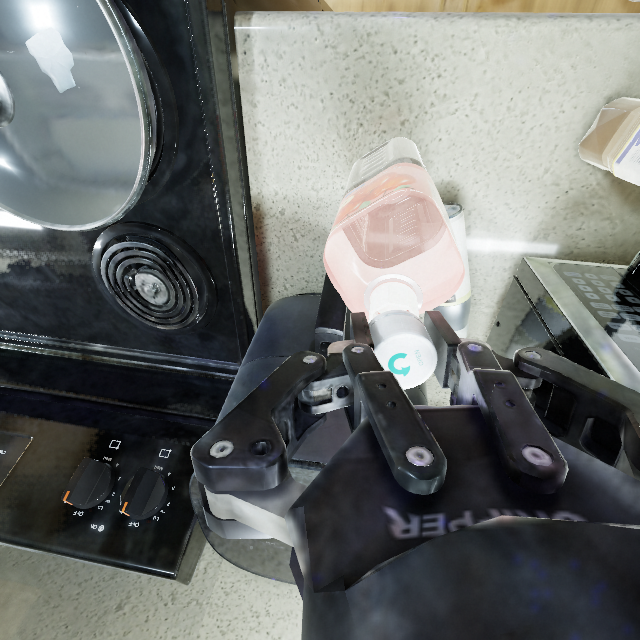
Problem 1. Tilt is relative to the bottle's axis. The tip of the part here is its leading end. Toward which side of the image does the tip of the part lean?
Left

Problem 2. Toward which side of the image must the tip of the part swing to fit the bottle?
Right

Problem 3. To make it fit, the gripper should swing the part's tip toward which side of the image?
Right

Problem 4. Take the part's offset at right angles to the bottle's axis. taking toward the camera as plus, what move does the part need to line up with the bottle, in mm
+3.6 mm

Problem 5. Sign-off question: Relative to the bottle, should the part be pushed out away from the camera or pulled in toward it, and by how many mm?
In toward the camera, 3.6 mm

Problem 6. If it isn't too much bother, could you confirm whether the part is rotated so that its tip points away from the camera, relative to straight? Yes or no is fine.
Yes

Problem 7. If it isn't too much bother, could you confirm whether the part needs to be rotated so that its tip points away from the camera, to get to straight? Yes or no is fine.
No

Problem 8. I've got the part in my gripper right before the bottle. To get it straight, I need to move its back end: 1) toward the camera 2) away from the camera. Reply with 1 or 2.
2
